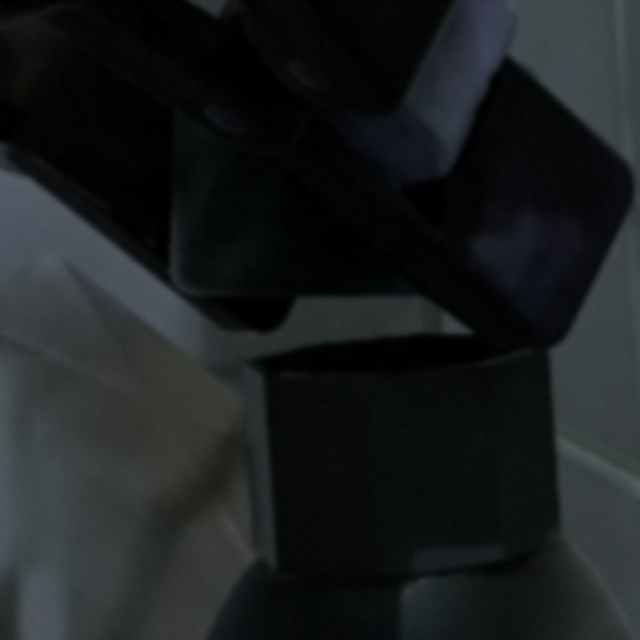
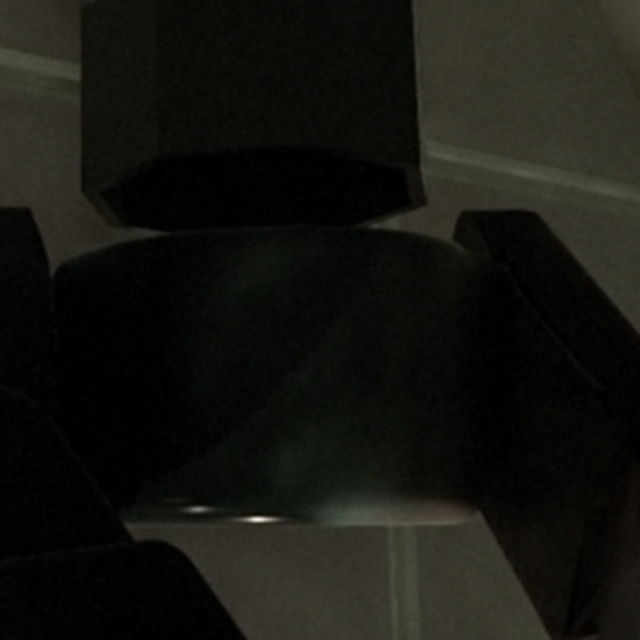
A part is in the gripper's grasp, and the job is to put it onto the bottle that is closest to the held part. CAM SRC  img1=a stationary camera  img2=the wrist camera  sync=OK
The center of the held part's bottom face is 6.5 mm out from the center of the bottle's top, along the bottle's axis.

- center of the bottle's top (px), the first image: (392, 353)
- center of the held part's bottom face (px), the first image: (353, 296)
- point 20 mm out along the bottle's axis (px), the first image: (378, 155)
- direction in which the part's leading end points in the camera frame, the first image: [-0.02, 1.00, -0.01]
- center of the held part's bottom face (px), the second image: (258, 253)
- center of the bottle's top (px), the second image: (257, 199)
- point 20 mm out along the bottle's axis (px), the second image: (264, 419)
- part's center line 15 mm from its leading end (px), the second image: (263, 427)
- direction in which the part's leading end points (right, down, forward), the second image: [0.00, -0.99, 0.11]
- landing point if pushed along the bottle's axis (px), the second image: (256, 181)
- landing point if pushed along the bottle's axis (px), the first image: (357, 360)
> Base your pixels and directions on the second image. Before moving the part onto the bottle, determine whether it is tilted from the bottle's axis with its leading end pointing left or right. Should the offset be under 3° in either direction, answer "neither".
neither
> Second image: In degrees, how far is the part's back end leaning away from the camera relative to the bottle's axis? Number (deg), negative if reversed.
7
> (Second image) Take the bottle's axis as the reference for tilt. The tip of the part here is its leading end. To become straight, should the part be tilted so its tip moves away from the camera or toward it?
It should be tilted so its tip moves away from the camera.
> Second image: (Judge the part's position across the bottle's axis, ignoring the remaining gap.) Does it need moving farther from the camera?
Yes.
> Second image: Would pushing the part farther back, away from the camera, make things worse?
No
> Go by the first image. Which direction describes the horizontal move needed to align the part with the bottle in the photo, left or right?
Right
